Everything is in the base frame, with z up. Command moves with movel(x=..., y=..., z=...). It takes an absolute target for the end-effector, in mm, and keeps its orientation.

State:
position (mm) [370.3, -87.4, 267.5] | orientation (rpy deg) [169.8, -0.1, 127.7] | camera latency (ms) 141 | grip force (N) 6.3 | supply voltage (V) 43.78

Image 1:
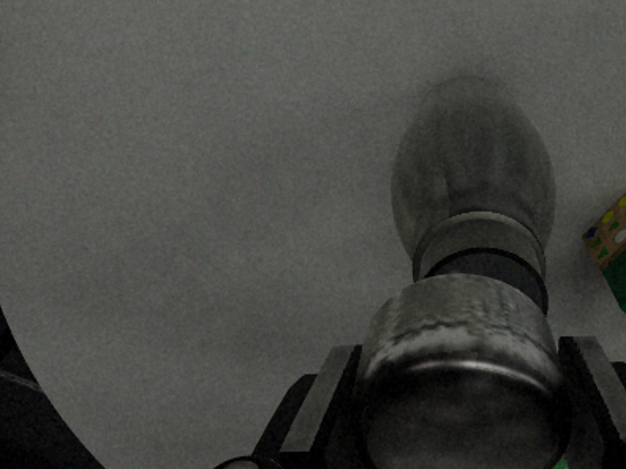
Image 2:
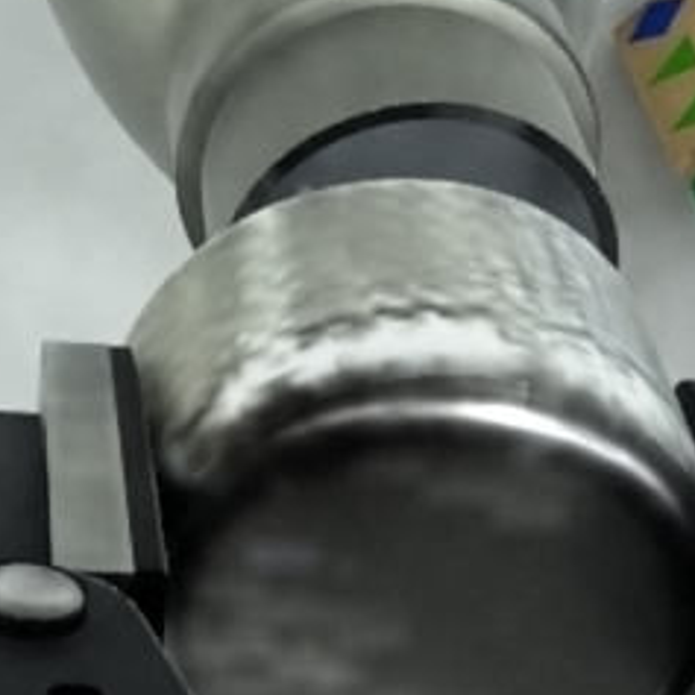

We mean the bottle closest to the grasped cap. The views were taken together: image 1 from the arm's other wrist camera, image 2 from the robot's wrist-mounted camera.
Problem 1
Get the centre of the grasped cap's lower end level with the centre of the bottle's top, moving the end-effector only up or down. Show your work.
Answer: Now at [370.3, -87.4, 267.5]
Move by [0.0, 0.0, -18.6]
x: 370.3 + 0.0 = 370.3
y: -87.4 + 0.0 = -87.4
z: 267.5 - 18.6 = 248.9
So: movel(x=370.3, y=-87.4, z=248.9)
